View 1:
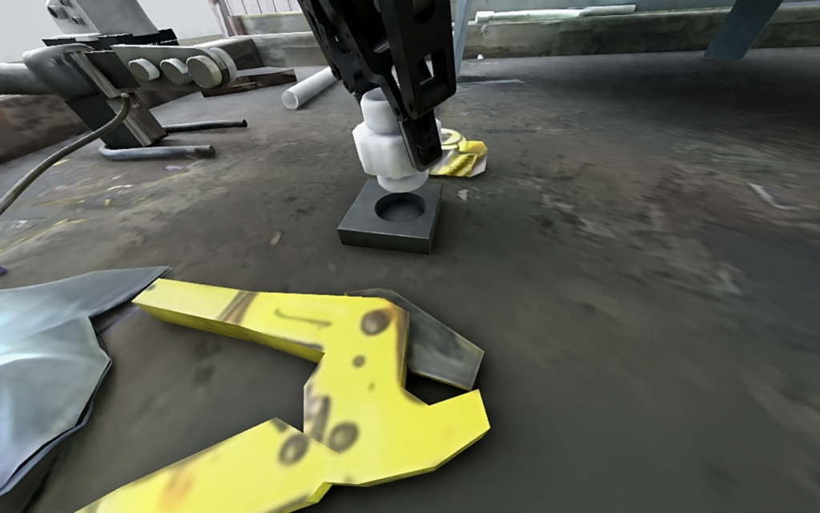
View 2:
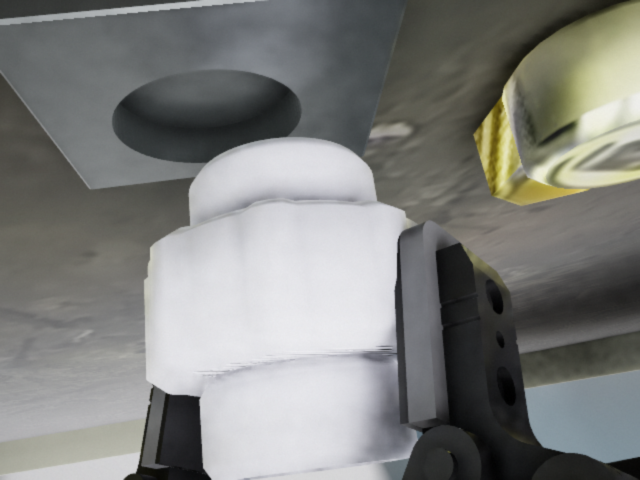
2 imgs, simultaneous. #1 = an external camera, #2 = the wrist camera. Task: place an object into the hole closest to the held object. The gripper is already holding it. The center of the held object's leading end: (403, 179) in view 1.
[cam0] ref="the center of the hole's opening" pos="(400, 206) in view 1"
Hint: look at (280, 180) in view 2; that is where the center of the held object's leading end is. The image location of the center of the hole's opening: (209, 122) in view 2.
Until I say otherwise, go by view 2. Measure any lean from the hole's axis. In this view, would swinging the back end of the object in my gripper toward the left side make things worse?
Yes
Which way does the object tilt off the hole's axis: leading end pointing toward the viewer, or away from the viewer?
Away
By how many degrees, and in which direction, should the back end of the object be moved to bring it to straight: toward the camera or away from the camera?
4°, away from the camera
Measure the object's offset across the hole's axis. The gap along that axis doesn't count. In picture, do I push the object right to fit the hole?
No
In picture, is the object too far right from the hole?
Yes
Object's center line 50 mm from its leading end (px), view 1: (394, 116)
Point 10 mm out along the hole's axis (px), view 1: (399, 196)
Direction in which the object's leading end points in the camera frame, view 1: [0.11, 0.68, 0.73]
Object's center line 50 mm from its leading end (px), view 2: (304, 394)
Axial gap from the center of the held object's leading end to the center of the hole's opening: 17.0 mm
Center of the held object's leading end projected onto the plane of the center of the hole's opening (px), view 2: (271, 116)
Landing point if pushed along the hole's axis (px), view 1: (404, 196)
